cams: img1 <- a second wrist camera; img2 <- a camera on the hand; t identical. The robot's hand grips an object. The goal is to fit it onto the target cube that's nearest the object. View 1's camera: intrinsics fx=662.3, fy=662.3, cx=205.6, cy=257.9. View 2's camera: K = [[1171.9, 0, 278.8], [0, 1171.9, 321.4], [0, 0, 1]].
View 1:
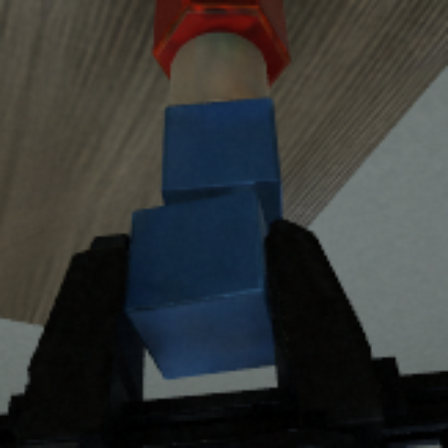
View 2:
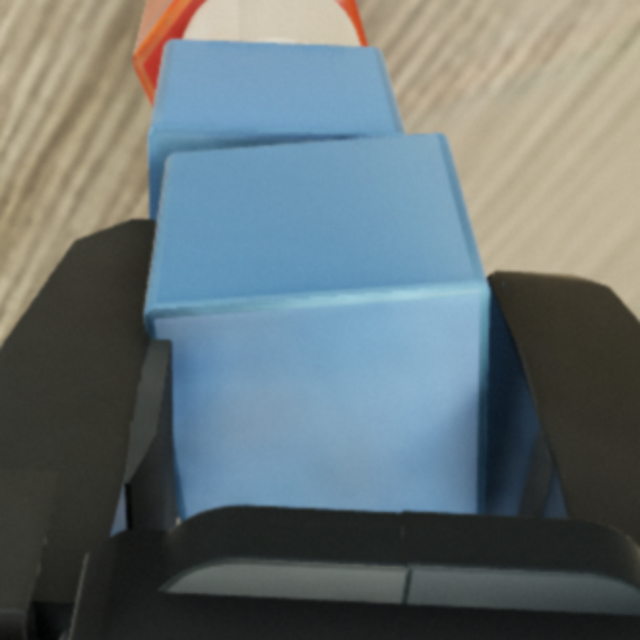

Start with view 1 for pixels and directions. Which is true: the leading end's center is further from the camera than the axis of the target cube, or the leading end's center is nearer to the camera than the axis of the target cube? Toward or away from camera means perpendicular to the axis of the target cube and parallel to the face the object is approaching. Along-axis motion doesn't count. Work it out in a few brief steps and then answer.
View 1: leading end at (207, 240), target cube at (225, 225)
View 2: leading end at (315, 260), target cube at (273, 250)
Let g be the gap along the axis, d the offset away from view 1's camera, and s the offset to the right in view 1
s ≈ -4.5 mm
In view 1 it looks 3.7 mm out along the axis: 0.78 g + 0.62 d + 0.01 s = 3.7
In view 2 it looks 1.3 mm out along the axis: 0.48 g - 0.87 d - 0.14 s = 1.3
Solving: g = 3.8 mm, d = 1.3 mm
Final answer: Further

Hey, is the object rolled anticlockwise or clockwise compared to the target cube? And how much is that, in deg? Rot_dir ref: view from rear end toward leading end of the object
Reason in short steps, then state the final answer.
Across its leading end, its midline runs from (149, 250) to (267, 231)
Matched to the target cube, that would run from (147, 245) to (268, 236)
So it's rolled about 7° anticlockwise
Final answer: 7° anticlockwise

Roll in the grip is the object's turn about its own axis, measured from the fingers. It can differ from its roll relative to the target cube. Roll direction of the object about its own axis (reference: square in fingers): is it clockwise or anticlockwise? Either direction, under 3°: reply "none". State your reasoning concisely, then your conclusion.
Across its leading end, its midline runs from (149, 250) to (267, 231)
Square in the fingers, that would run from (147, 245) to (268, 235)
So it's rolled about 7° anticlockwise
Final answer: Anticlockwise

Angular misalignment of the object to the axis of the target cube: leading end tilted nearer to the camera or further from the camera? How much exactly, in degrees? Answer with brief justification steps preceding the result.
If it were straight, the object would be seen about 53° from end-on
It's seen about 49° from end-on
Its rear end leans 53 - 49 = 4° nearer to the camera, so its leading end points further from the camera
Final answer: 4° further

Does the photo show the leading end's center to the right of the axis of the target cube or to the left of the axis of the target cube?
Left

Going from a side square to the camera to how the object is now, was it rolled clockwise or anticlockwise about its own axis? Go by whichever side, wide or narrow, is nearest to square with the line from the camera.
Anticlockwise
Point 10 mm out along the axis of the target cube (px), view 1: (226, 258)
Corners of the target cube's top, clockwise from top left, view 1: (158, 190), (282, 180), (284, 256), (176, 263)
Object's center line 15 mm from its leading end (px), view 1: (208, 289)
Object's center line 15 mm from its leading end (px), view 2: (320, 340)
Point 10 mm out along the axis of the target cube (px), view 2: (275, 295)
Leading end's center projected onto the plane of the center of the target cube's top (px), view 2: (313, 244)
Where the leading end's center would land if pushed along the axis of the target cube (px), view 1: (207, 229)

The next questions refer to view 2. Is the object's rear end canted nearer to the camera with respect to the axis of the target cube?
No

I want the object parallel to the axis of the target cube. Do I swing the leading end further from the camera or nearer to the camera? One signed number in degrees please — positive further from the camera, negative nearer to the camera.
4
